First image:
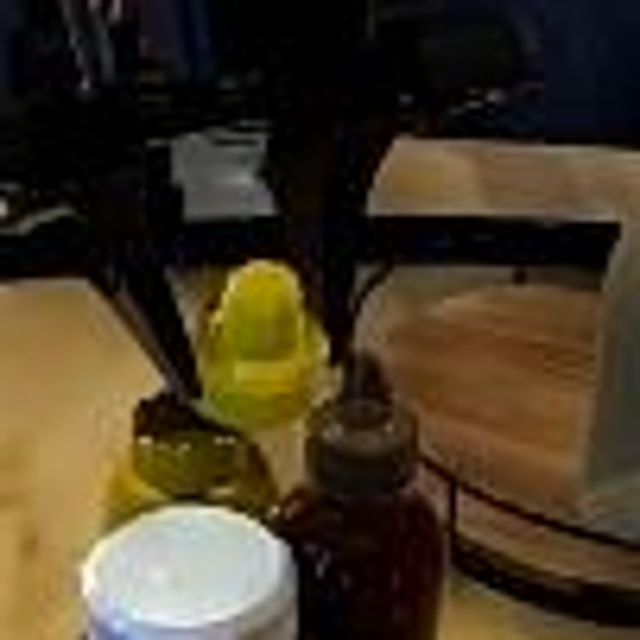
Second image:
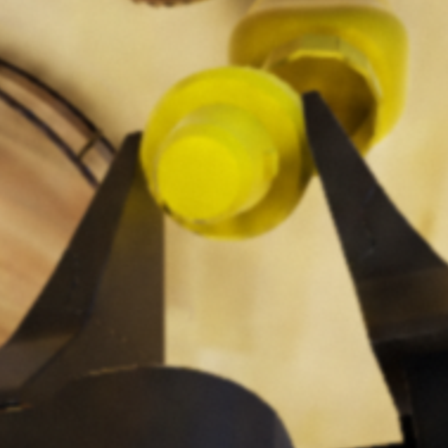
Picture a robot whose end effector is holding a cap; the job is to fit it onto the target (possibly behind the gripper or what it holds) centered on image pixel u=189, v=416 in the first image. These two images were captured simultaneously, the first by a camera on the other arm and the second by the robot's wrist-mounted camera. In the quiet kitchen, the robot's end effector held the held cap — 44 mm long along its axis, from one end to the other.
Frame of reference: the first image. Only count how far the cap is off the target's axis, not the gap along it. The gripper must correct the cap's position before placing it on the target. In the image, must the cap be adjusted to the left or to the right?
To the left
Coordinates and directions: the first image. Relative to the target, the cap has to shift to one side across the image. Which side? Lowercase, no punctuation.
left
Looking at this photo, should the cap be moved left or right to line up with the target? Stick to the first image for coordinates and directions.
It should be moved left.
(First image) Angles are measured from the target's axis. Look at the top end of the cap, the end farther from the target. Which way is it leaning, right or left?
Right
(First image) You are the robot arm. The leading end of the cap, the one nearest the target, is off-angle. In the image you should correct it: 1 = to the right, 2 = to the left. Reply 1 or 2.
1
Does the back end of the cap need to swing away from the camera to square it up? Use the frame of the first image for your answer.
Yes
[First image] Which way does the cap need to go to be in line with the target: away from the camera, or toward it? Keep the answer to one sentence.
It needs to go toward the camera.
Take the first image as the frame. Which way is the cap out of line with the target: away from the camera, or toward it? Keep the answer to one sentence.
It is out of line away from the camera.
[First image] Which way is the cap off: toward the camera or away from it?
Away from the camera, 8.9 mm.
